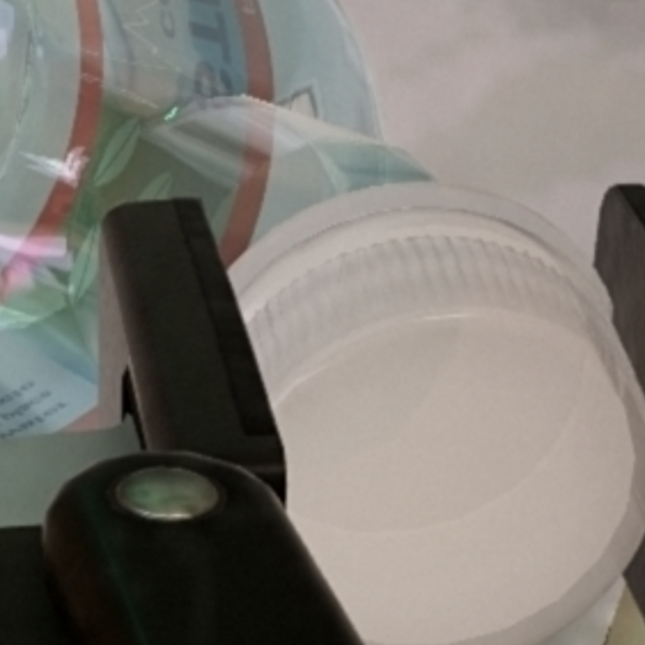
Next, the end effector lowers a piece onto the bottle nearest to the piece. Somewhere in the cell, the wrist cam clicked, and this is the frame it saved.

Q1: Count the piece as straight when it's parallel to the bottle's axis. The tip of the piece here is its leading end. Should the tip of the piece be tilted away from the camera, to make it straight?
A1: No
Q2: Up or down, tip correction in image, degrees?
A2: Down 22°
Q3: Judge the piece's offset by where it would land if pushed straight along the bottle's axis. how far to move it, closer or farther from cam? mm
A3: farther, 3.8 mm
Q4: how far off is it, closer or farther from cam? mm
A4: closer, 3.8 mm
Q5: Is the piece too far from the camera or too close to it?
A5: Too close to the camera, by 3.8 mm.
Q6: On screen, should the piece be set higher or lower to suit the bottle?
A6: higher
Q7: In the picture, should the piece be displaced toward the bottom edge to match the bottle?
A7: No
